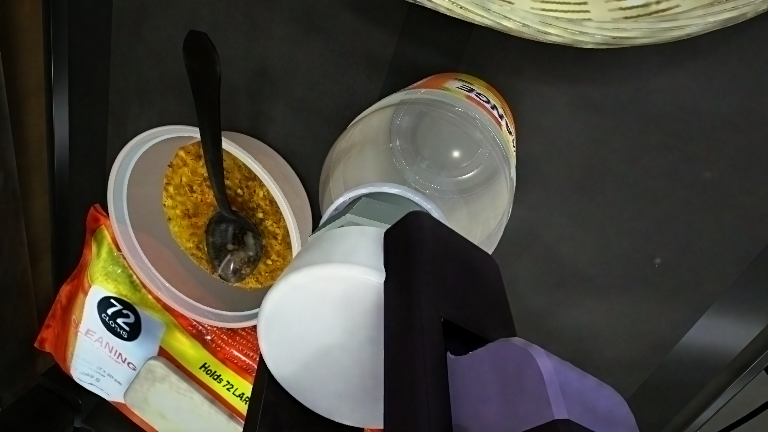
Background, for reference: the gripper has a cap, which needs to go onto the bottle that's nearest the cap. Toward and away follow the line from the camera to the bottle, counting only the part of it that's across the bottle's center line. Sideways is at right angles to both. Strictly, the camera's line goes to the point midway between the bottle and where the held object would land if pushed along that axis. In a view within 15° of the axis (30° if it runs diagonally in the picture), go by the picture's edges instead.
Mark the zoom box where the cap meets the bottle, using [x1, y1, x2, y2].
[240, 100, 570, 430]
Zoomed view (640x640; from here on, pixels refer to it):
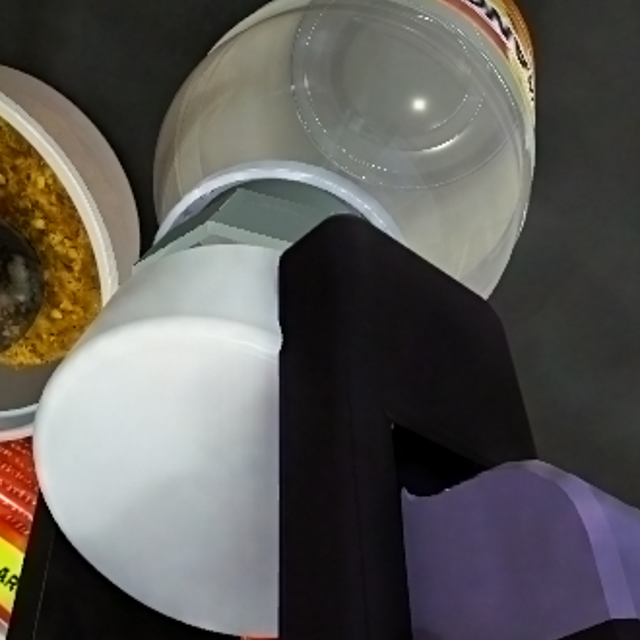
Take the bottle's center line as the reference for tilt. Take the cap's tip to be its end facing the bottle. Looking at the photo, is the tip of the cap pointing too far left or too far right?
It's pointing too far left.
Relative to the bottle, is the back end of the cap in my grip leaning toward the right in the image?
Yes
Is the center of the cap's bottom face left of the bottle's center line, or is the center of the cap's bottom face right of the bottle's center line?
Right
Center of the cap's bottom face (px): (253, 399)
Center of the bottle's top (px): (239, 344)
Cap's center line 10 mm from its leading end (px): (224, 466)
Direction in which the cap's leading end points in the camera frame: [0.23, -0.41, 0.88]
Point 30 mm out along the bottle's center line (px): (117, 538)
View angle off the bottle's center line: 36 degrees
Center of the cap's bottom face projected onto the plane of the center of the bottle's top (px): (279, 350)
